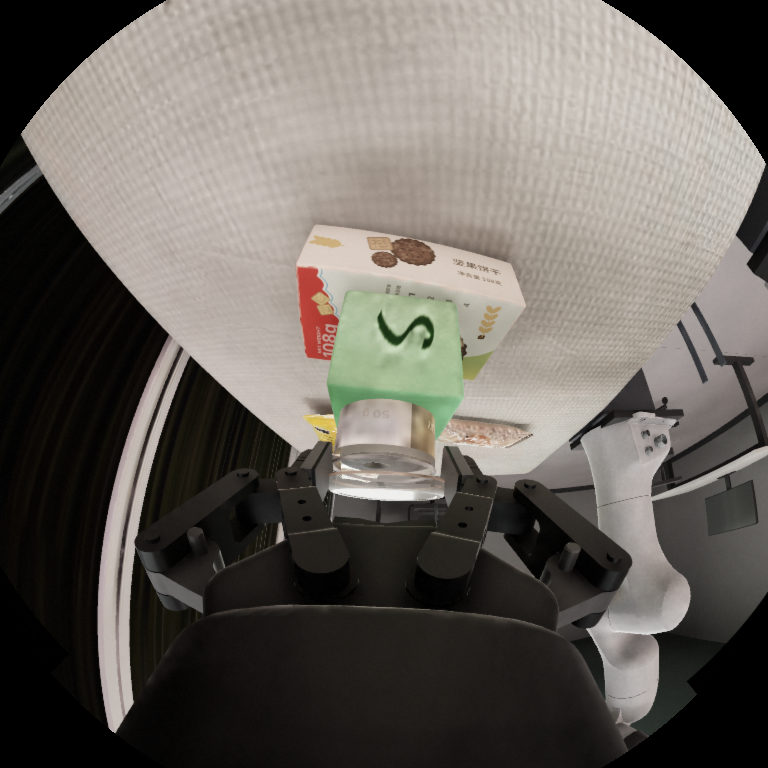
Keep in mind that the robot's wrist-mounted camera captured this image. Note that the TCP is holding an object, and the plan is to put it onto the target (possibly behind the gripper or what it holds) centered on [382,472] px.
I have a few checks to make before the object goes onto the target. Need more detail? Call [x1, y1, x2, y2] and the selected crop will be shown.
[250, 360, 490, 600]
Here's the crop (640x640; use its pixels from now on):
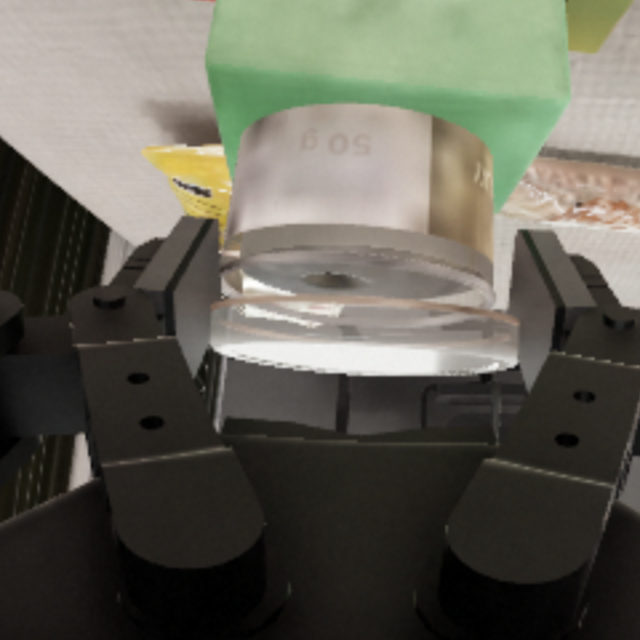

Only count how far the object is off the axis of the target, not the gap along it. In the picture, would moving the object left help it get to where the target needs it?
Yes

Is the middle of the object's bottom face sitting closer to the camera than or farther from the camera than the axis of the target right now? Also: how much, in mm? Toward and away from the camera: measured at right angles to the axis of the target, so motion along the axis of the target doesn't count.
Unclear from this view: somewhere between 8.0 mm closer and 3.0 mm farther. I'd look again from closer, or from another side.

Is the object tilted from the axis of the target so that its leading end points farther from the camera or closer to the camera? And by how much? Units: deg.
Closer, 3°

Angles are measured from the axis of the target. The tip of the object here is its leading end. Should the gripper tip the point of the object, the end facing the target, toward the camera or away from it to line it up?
Away from it

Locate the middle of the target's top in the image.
(354, 300)

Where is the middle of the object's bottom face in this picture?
(366, 323)

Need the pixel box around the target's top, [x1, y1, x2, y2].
[213, 261, 497, 328]

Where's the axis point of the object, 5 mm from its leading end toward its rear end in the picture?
(364, 348)

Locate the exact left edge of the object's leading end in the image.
(209, 311)

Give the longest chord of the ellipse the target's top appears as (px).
284 px

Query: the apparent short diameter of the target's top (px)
64 px

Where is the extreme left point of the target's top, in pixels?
(213, 288)

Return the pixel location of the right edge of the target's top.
(495, 308)

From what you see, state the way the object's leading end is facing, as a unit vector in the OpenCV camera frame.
[0.06, -0.89, 0.45]

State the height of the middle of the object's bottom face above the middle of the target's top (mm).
6.0 mm

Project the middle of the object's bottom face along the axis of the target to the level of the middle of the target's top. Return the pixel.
(368, 295)

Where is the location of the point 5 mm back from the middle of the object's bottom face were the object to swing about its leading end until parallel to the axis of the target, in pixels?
(364, 348)

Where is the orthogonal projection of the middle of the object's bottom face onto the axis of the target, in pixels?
(352, 328)
